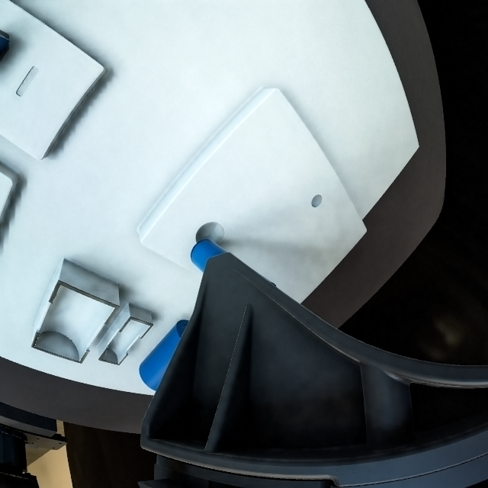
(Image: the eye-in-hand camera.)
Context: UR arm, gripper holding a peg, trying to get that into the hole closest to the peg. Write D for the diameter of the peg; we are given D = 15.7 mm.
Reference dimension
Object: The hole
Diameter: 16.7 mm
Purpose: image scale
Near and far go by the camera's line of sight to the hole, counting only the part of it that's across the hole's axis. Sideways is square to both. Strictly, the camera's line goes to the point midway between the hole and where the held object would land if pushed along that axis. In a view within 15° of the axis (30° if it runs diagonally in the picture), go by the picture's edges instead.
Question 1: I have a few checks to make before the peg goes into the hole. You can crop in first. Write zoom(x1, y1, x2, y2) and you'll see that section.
zoom(150, 190, 250, 290)
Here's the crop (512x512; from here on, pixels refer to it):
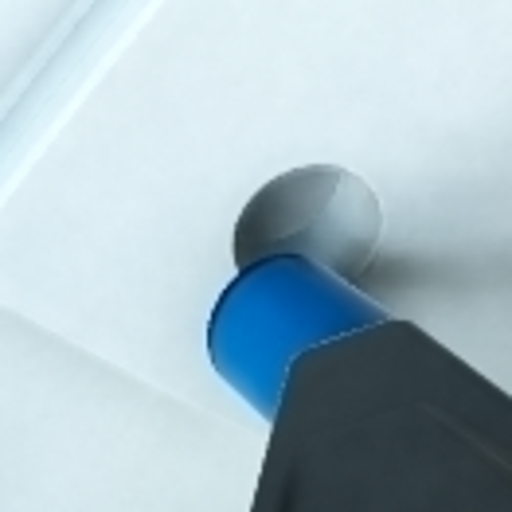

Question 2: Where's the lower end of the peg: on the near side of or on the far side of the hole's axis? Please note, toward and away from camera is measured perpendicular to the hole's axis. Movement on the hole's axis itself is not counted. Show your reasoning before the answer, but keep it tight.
Leading end at (273, 323), hole at (309, 235)
Gap along the axis ≈ 7.6 mm
Pushed straight in, it lands at (252, 285)
Its miss has a component of 14.4 px to the far side
Scale that way ≈ 7.54 px/mm
Offset = 14.4 / 7.54 = 1.9 mm
Final answer: far side

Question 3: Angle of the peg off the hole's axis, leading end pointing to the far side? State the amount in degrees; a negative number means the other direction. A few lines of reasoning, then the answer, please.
Leading end at (273, 323)
10 mm back along its center line: (321, 362)
If it were straight, that would be at (303, 378)
The difference has a component of 3.1 px to the near side
At about 7.79 px/mm, that's 3.1 / 7.79 = 0.4 mm
Its rear end leans asin(0.4 / 10) = 2° that way, so its leading end points to the far side
Final answer: +2

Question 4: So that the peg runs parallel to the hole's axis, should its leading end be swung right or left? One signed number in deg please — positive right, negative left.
+14

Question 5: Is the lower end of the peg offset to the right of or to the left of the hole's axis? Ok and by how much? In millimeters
7.9 mm left

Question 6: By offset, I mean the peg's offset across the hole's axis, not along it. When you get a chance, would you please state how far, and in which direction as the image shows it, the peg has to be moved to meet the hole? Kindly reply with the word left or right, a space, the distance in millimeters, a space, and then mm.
right 7.9 mm
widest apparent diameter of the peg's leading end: 151 px
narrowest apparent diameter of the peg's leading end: 120 px
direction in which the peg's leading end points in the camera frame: [-0.59, -0.35, 0.72]
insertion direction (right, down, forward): [-0.42, -0.51, 0.75]
